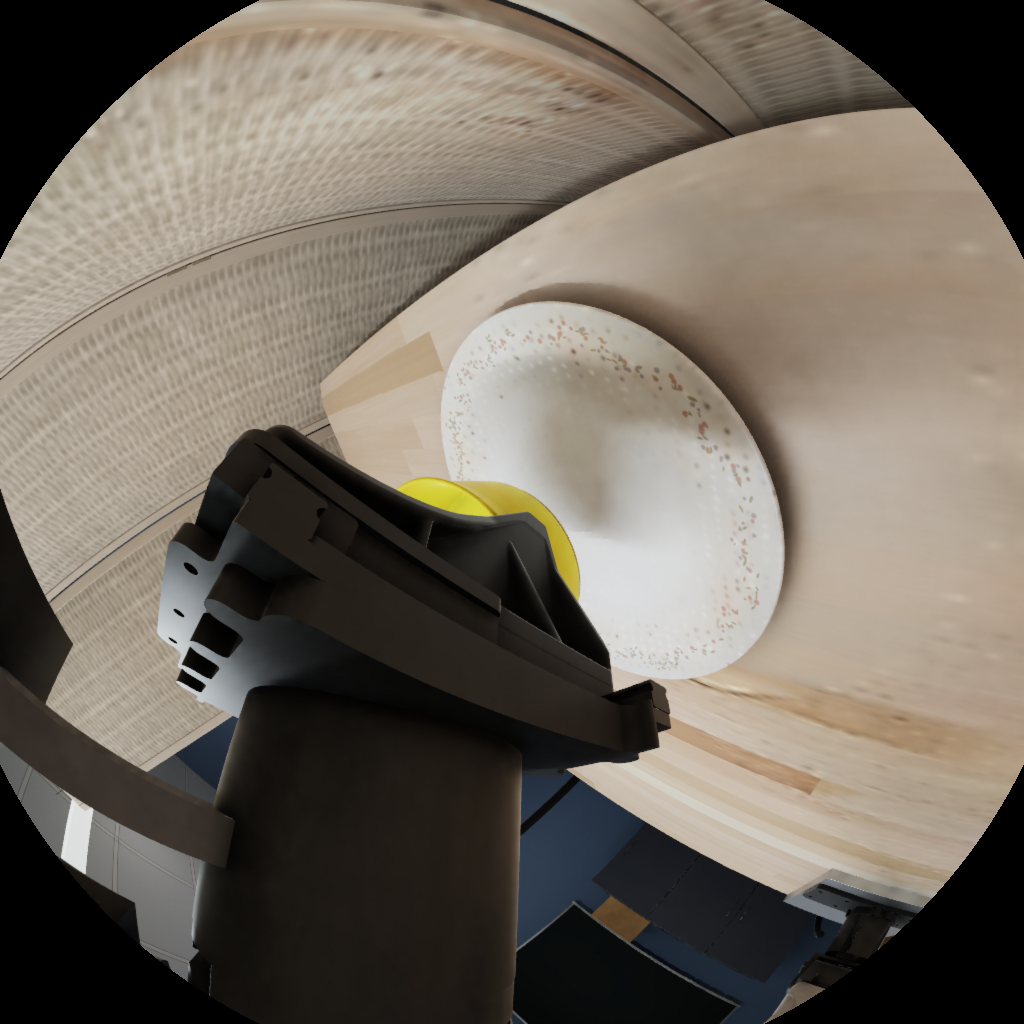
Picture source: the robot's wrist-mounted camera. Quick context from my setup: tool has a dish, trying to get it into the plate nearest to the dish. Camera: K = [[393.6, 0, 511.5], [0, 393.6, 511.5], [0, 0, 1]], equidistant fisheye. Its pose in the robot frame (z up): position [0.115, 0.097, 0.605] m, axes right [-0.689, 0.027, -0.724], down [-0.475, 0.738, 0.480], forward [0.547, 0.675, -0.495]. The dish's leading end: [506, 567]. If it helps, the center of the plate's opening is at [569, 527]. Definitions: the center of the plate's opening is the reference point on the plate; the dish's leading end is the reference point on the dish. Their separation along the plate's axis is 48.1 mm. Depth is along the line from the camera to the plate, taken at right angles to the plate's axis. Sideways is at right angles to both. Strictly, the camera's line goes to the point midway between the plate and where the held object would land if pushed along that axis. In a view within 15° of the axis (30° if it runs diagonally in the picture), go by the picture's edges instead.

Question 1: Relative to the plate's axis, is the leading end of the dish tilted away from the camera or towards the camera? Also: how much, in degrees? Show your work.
Leading end at [506, 567]
10 mm back along its center line: [494, 573]
If it were straight, that would be at [492, 577]
The difference has a component of 2.6 px towards the camera
At about 0.71 px/mm, that's 2.6 / 0.71 = 3.7 mm
Its tail end leans asin(3.7 / 10) = 22° that way, so its leading end points away from the camera
Answer: Away, 22°
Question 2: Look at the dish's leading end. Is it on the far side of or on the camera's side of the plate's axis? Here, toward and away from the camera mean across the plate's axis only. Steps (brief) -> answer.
Leading end at [506, 567], plate at [569, 527]
Gap along the axis ≈ 48.1 mm
Pushed straight in, it lands at [563, 523]
Its miss has a component of 2.0 px away from the camera
Scale that way ≈ 0.95 px/mm
Offset = 2.0 / 0.95 = 2.1 mm
Answer: Far side
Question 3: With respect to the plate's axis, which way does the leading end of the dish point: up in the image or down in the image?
Down
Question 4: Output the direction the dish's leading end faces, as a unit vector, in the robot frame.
[0.10, 0.36, -0.93]
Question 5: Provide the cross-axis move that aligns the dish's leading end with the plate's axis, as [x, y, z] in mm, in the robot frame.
[-4.2, 0.1, 0.0]
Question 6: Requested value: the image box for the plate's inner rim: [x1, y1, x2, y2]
[449, 323, 767, 674]
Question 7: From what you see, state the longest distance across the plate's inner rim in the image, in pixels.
395 px
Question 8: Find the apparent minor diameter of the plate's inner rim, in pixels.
261 px
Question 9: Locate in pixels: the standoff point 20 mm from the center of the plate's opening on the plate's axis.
[546, 544]
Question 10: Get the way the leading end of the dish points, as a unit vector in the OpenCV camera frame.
[0.61, -0.23, 0.76]
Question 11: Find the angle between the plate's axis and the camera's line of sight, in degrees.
55°
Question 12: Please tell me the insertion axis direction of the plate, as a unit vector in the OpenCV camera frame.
[0.72, -0.48, 0.50]
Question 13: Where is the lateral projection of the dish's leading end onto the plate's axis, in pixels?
[511, 571]
